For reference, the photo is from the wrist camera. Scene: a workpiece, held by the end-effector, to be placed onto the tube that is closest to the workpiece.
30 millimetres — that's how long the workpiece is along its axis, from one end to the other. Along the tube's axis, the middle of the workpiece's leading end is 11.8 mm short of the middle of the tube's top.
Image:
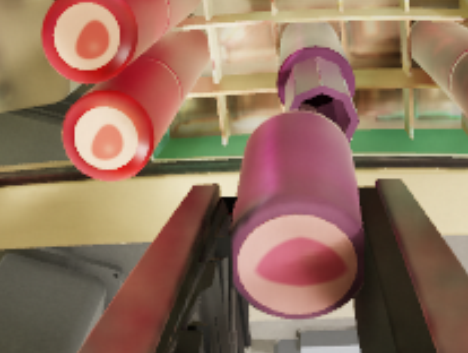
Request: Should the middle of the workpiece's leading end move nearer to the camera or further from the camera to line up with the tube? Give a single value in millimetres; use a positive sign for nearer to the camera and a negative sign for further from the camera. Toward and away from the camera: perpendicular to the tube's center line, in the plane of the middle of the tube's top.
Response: 2

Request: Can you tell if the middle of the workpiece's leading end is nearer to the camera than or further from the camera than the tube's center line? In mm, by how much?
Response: 2 mm further

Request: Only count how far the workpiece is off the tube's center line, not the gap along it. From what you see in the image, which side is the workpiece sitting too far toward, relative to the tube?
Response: The left

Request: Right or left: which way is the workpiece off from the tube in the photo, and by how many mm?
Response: Left, 5 mm

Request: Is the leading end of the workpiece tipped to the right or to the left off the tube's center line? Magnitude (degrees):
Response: 1.0 degrees right

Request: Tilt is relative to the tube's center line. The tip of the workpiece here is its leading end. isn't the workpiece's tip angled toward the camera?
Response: yes
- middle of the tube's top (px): (322, 120)
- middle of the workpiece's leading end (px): (297, 159)
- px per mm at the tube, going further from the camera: 5.5
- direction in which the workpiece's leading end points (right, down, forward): [0.01, -0.60, 0.80]
